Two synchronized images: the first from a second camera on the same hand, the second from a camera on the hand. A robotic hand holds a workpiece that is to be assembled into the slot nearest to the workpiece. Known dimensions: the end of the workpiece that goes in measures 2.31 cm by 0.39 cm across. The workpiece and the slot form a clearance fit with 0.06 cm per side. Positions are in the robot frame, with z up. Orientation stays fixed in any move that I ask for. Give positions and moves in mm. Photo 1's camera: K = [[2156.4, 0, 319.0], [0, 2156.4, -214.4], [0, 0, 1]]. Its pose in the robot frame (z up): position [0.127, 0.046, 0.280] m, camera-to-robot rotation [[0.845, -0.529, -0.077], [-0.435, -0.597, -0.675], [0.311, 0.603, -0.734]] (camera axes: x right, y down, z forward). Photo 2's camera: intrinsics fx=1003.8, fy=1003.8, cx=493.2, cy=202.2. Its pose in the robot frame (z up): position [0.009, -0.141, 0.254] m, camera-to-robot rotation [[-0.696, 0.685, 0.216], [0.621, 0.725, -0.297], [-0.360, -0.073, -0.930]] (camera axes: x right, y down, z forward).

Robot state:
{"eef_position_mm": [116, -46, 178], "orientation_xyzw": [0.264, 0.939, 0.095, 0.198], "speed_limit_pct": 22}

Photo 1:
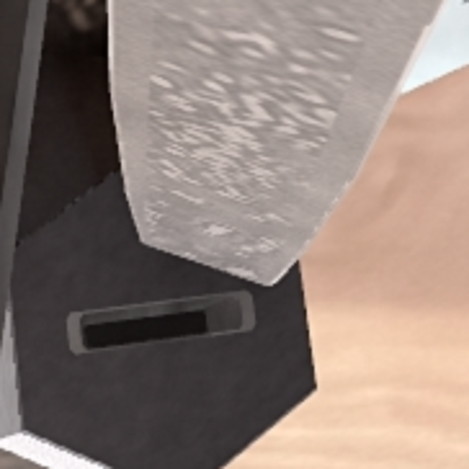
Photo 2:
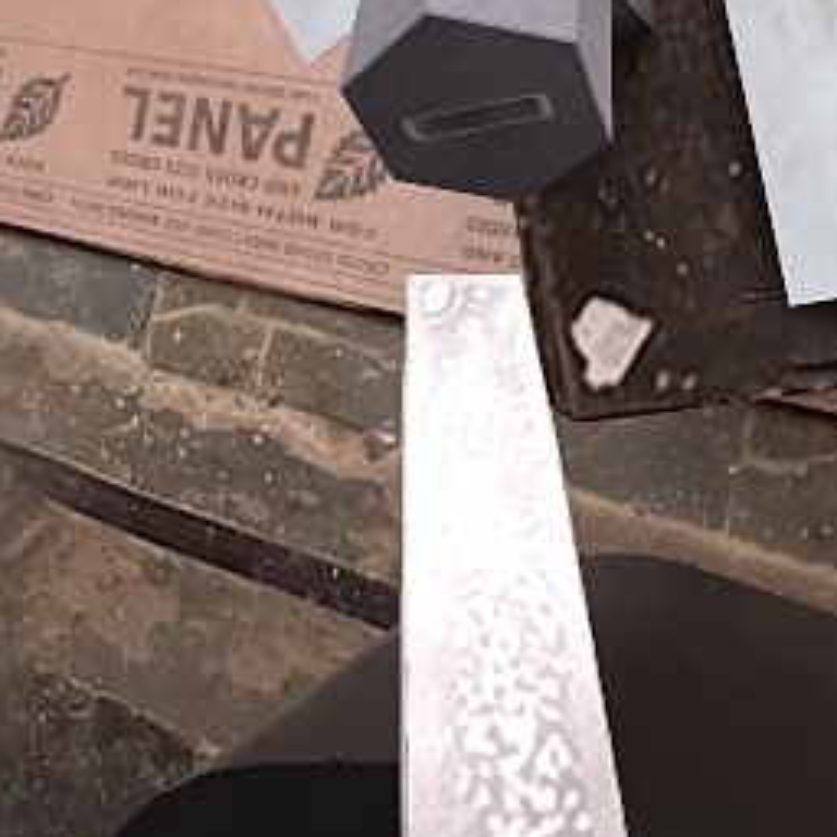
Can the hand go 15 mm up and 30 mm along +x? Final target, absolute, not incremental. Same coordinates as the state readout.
[146, -46, 193]
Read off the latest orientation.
[0.264, 0.939, 0.095, 0.198]
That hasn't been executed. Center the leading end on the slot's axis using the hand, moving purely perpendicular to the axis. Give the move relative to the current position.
[-4, -2, 5]
